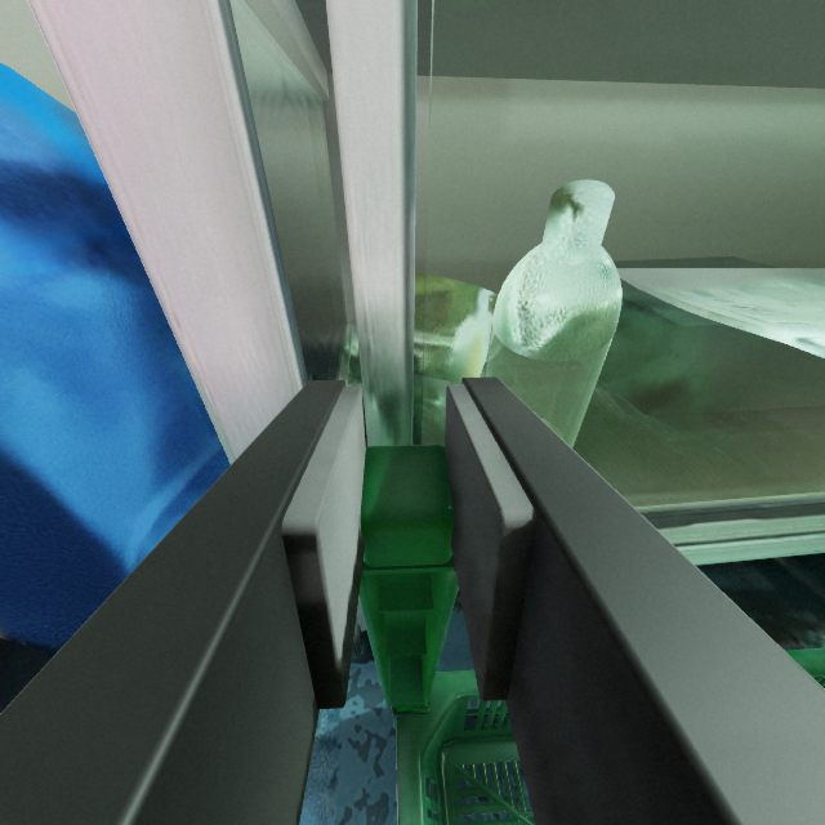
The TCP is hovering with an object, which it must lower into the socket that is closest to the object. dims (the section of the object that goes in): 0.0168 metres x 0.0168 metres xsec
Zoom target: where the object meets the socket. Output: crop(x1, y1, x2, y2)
crop(330, 630, 460, 760)
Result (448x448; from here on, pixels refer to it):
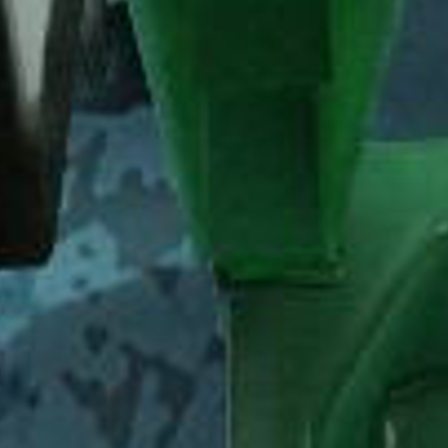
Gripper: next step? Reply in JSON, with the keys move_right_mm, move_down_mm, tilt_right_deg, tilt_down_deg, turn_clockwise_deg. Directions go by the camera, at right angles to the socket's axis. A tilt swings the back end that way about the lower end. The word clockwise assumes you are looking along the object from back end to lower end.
{"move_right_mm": 2.2, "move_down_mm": 0.5, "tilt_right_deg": 0, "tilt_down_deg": -6, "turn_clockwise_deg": -1}
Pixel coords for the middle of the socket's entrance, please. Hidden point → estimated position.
[276, 203]
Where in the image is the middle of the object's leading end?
[263, 197]
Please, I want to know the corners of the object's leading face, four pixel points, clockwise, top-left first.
[213, 137], [310, 132], [317, 260], [213, 266]
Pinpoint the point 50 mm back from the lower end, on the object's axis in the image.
[263, 128]
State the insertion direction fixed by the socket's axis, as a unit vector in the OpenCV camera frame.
[-0.01, 0.81, 0.59]
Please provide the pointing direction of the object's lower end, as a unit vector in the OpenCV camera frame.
[-0.01, 0.74, 0.67]
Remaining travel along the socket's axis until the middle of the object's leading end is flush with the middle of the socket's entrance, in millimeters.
Unclear from nearly end-on: about 0 to 17 mm. A side view would settle it.
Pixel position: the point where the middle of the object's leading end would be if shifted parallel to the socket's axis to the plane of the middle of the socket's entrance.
[263, 200]
